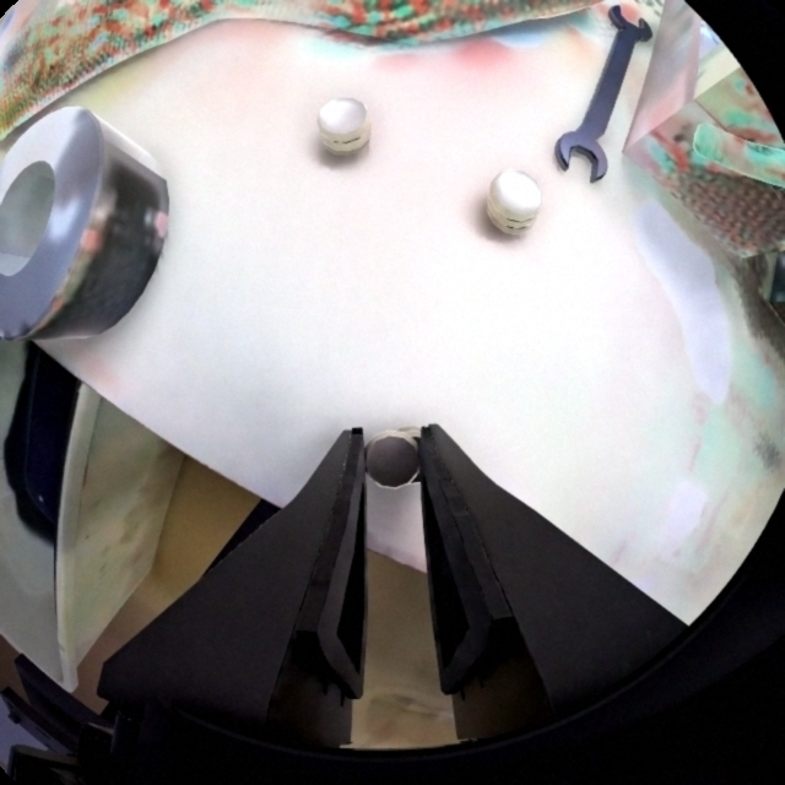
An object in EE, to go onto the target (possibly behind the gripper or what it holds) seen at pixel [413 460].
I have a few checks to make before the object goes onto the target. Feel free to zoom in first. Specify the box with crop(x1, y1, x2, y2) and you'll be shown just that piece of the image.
crop(310, 390, 480, 560)
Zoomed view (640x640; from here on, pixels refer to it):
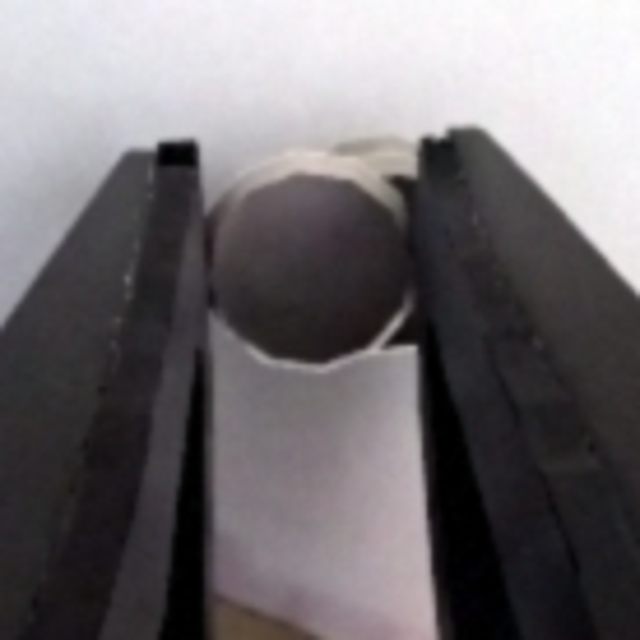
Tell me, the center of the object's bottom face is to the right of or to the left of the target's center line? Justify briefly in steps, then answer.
Leading end at (309, 255), target at (389, 264)
Gap along the axis ≈ 3.0 mm
Pushed straight on, it lands at (308, 243)
Its miss has a component of 77.4 px left
Scale that way ≈ 13.14 px/mm
Offset = 77.4 / 13.14 = 5.9 mm
Final answer: left
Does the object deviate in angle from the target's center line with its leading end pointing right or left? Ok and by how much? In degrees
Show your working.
Leading end at (309, 255)
10 mm back along its center line: (312, 290)
If it were straight, that would be at (310, 299)
The difference has a component of 2.8 px right
At about 14.92 px/mm, that's 2.8 / 14.92 = 0.2 mm
Its back end leans asin(0.2 / 10) = 1° that way, so its leading end points left
Final answer: 1° left
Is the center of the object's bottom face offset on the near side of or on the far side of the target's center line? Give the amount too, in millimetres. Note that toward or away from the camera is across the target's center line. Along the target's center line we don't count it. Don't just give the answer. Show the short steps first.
Leading end at (309, 255), target at (389, 264)
Gap along the axis ≈ 3.0 mm
Pushed straight on, it lands at (308, 243)
Its miss has a component of 30.4 px to the near side
Scale that way ≈ 12.36 px/mm
Offset = 30.4 / 12.36 = 2.5 mm
Final answer: 2.5 mm to the near side
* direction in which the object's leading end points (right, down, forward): [-0.02, -0.07, 1.00]
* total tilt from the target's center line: 4°
